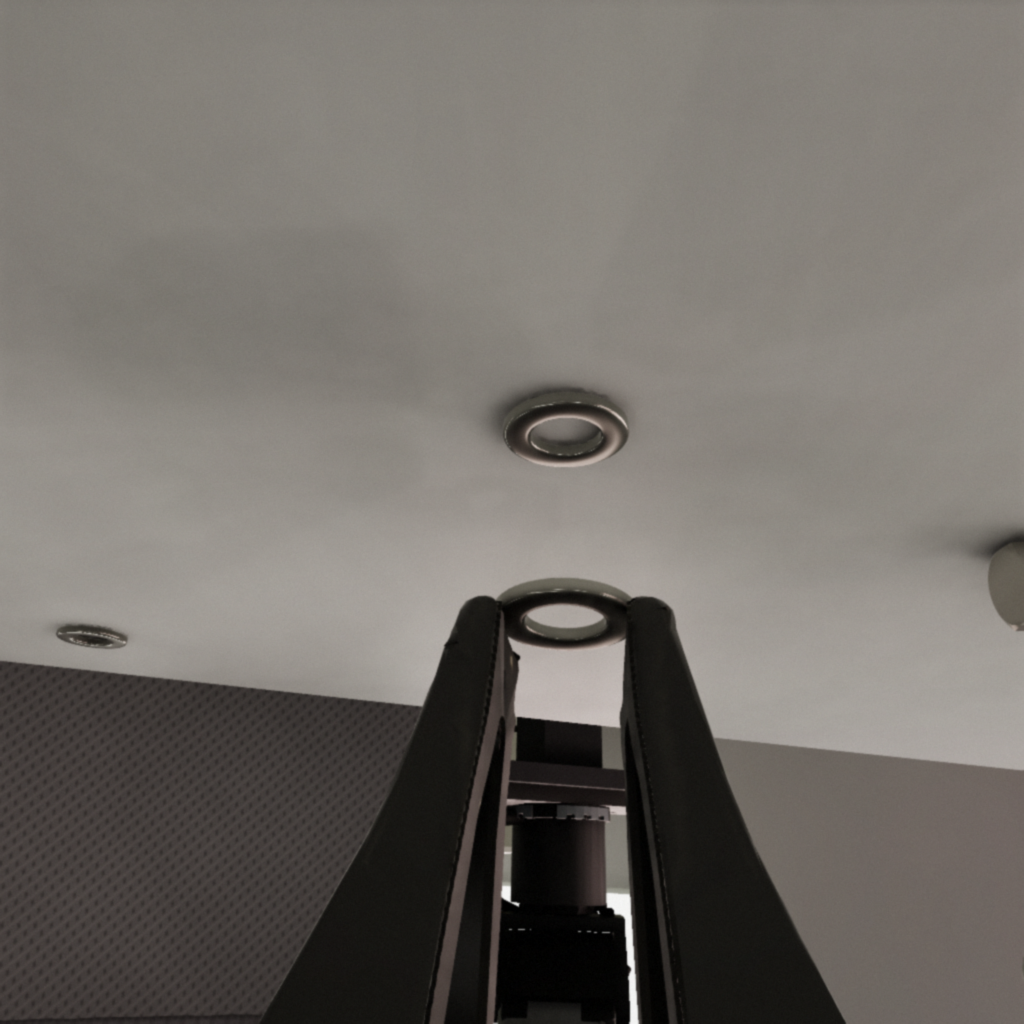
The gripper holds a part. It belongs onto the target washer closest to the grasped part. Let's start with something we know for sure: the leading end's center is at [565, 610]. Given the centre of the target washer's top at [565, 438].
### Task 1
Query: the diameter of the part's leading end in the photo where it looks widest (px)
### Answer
145
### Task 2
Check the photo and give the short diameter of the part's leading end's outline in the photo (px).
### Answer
62
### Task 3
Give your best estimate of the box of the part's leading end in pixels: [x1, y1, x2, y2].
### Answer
[493, 577, 638, 639]
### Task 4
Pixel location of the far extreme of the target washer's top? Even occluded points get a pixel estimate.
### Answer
[565, 469]
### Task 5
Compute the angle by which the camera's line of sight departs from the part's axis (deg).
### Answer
65
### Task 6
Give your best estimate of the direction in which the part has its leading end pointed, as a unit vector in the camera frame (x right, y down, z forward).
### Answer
[0.05, -0.84, 0.54]
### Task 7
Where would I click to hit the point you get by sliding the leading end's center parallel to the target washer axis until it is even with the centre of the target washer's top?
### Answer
[563, 429]
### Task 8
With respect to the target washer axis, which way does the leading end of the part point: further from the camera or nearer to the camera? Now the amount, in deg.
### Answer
7° further
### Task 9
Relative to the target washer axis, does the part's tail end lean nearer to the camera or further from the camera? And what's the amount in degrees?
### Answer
7° nearer
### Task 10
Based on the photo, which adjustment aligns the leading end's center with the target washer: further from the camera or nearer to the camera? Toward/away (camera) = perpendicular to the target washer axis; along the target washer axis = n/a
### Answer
further
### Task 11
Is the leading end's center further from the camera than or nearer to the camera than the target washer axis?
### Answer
nearer
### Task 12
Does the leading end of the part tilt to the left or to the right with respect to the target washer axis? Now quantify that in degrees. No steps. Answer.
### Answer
1° right
